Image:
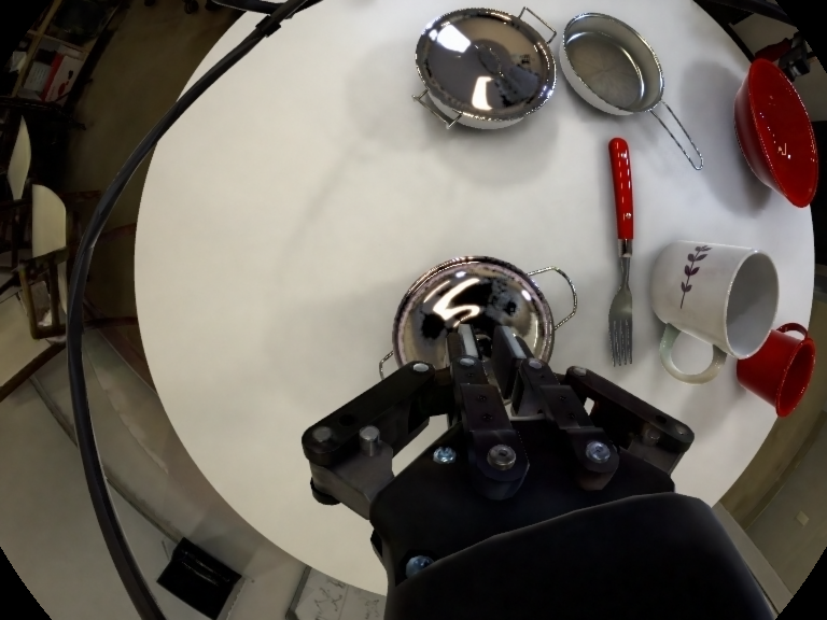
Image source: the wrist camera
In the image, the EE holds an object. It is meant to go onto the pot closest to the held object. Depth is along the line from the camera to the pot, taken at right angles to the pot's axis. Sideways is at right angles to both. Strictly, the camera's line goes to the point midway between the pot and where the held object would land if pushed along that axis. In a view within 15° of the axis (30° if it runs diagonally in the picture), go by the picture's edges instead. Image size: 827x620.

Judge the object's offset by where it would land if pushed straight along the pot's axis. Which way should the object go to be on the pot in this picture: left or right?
right
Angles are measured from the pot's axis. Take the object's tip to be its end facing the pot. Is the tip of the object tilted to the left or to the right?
The tip is tilted to the left.
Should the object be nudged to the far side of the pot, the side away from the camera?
Yes
